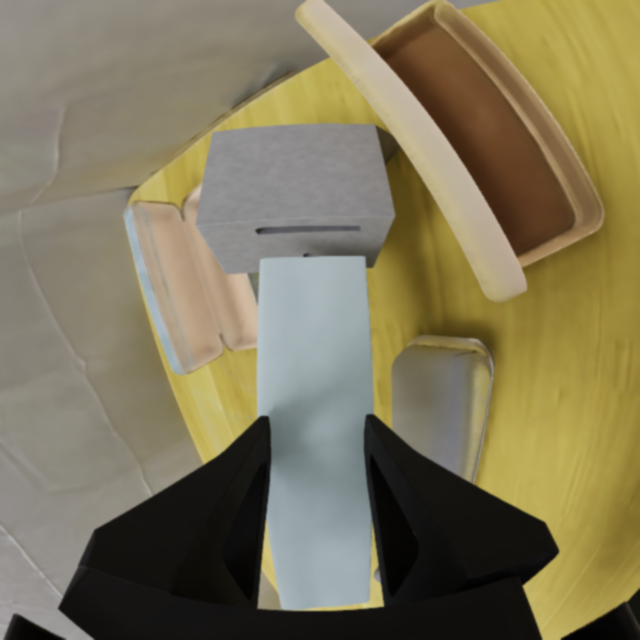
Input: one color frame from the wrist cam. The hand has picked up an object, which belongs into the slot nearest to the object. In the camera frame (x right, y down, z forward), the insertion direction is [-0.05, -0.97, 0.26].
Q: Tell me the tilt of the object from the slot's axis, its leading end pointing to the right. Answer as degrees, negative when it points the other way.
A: 1.3

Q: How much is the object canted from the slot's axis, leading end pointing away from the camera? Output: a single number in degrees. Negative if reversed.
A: -5.3

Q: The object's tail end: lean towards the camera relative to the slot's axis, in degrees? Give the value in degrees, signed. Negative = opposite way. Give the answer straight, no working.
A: -5.3

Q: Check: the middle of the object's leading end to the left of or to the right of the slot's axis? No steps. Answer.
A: right

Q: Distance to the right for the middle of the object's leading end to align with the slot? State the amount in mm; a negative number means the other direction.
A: -2

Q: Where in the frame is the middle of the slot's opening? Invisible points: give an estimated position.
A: (308, 228)

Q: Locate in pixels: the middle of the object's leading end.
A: (313, 256)

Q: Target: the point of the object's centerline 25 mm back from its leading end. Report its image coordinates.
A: (315, 319)

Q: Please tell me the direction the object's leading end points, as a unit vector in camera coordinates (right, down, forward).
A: [-0.03, -0.99, 0.17]

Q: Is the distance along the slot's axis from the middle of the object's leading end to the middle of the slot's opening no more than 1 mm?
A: no

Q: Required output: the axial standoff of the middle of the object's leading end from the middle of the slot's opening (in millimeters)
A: 13

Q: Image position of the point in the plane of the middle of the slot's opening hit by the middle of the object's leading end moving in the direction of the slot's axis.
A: (312, 228)

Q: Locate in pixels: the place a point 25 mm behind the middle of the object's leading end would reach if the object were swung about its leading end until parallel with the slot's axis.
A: (316, 318)

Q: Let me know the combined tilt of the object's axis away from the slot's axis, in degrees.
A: 5.5

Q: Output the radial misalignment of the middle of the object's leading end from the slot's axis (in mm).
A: 2
